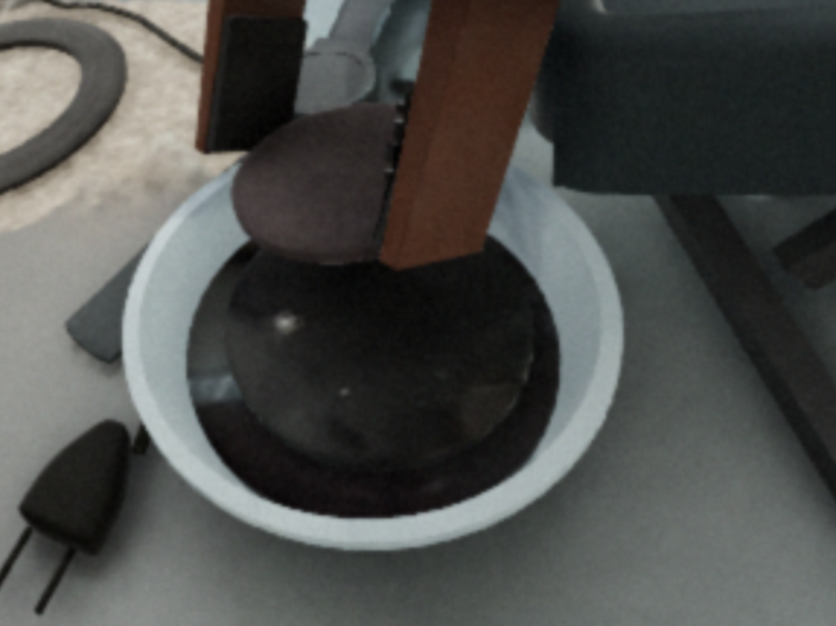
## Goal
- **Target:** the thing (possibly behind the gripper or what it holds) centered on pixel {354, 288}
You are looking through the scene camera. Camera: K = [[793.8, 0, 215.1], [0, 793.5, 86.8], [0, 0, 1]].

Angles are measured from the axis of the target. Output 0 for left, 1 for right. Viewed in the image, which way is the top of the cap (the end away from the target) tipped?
0
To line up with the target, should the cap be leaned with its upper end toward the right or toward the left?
Its upper end should be leaned toward the right.
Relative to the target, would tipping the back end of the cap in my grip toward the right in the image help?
Yes
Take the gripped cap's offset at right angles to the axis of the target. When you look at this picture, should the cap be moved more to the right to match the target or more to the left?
left
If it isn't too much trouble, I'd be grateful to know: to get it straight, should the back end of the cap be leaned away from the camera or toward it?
Toward
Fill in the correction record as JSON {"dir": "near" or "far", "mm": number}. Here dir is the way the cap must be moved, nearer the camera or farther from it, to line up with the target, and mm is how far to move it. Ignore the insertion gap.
{"dir": "near", "mm": 20}
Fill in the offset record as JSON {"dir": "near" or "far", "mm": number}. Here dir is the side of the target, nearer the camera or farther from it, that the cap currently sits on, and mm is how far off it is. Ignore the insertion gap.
{"dir": "far", "mm": 20}
